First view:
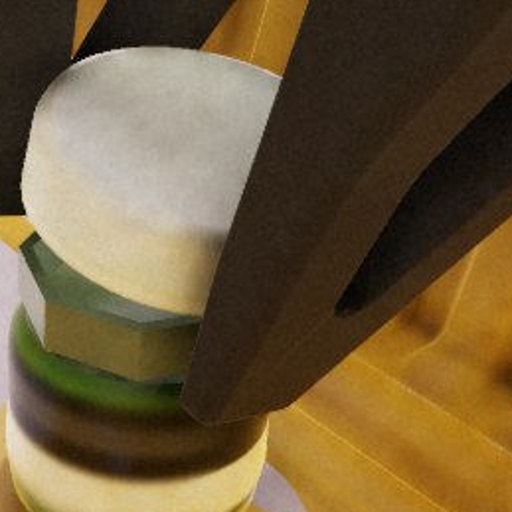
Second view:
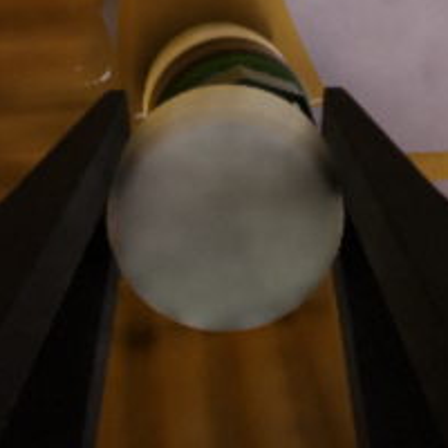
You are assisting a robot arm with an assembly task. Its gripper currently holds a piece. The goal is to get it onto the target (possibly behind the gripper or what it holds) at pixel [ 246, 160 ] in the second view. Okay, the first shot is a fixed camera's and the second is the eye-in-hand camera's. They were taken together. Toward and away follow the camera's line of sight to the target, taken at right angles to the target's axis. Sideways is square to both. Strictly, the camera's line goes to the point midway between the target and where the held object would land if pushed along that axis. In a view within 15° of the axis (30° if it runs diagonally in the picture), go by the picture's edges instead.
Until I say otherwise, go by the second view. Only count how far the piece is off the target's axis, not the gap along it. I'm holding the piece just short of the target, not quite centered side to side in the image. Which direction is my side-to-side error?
Leftward.

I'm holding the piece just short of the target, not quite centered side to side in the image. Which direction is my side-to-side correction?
Rightward.

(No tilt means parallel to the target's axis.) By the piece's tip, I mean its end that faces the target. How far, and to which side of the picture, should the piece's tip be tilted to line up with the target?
11° to the left

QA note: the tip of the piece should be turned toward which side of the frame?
Left

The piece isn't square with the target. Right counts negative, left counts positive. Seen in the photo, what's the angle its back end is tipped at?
11°
